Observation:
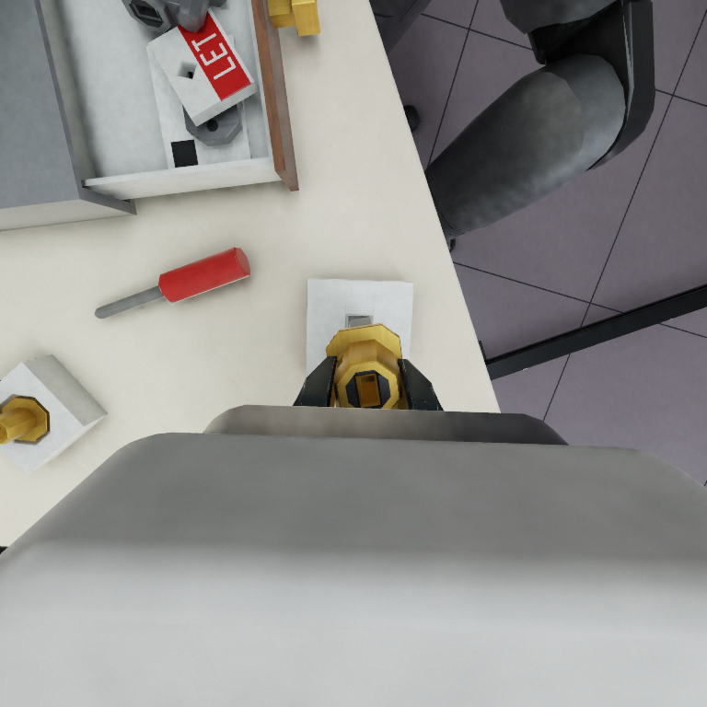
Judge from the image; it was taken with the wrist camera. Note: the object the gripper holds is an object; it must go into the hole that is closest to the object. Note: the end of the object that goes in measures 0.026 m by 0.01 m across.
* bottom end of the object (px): (364,345)
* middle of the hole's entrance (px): (358,342)
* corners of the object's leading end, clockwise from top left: (349,319), (371,316), (379,370), (358,373)
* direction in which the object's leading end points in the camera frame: [0.01, -0.28, 0.96]

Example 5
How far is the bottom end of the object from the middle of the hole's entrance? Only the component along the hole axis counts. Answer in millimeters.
Hard to tell when looking along the axis: roughly 19 to 42 mm. A look from the side would help.
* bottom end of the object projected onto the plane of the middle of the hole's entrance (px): (363,335)

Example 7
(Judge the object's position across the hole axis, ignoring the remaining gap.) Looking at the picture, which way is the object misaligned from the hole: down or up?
Up

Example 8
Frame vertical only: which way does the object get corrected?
Toward the bottom

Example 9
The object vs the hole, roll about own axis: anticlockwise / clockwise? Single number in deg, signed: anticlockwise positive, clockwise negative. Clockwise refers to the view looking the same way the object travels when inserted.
11

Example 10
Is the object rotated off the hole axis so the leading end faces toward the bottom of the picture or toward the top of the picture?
up

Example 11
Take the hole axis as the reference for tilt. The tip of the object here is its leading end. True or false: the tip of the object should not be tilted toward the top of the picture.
True
